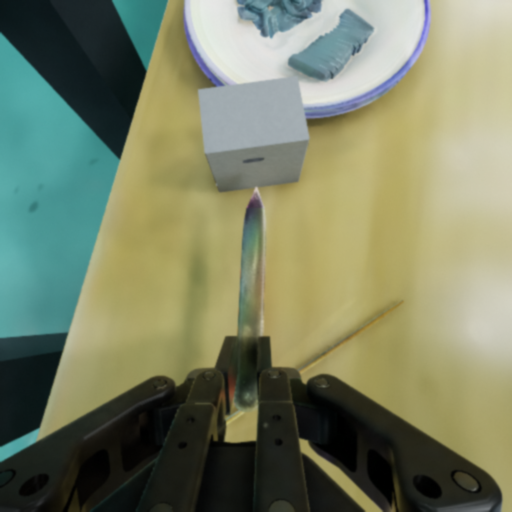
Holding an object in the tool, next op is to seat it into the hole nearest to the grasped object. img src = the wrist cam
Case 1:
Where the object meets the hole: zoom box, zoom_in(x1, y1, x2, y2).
zoom_in(190, 140, 340, 290)
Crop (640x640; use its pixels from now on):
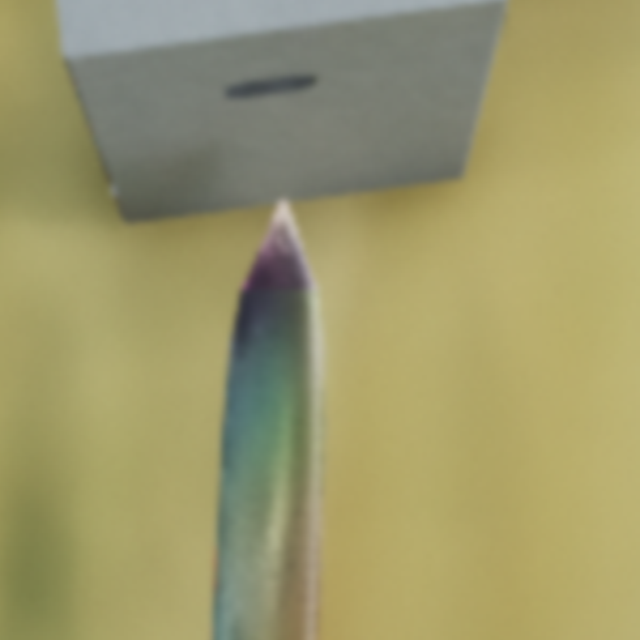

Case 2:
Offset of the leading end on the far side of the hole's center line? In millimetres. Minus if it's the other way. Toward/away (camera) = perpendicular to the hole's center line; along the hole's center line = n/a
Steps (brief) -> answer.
Leading end at [283, 199], hole at [269, 86]
Gap along the axis ≈ 21.7 mm
Pushed straight in, it lands at [265, 73]
Its miss has a component of 13.7 px nearer to the camera
Scale that way ≈ 3.43 px/mm
Offset = 13.7 / 3.43 = 4.0 mm
Answer: -4.0

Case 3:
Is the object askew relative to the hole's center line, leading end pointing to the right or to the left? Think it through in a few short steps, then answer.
Leading end at [283, 199]
50 mm back along its center line: [268, 517]
If it were straight, that would be at [328, 515]
The difference has a component of 59.7 px to the left
At about 6.9 px/mm, that's 59.7 / 6.9 = 8.7 mm
Its tail end leans asin(8.7 / 50) = 10° that way, so its leading end points to the right
Answer: right

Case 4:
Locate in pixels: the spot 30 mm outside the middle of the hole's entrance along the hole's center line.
[293, 259]

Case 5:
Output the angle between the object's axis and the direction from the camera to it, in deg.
64

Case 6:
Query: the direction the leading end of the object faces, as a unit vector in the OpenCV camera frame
[0.04, -0.97, 0.22]
